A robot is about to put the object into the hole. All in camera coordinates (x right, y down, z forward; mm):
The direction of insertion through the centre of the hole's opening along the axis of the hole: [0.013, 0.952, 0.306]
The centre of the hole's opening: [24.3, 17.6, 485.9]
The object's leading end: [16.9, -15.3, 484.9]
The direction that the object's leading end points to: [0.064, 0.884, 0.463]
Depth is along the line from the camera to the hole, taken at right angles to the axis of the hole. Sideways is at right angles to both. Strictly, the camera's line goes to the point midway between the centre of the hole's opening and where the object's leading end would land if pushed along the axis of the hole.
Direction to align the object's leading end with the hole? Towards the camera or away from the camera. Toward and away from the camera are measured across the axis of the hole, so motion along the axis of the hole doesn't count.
Towards
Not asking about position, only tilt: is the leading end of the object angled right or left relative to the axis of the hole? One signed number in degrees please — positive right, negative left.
3
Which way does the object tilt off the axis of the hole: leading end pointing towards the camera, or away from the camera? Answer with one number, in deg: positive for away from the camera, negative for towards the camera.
10
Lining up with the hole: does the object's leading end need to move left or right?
Right
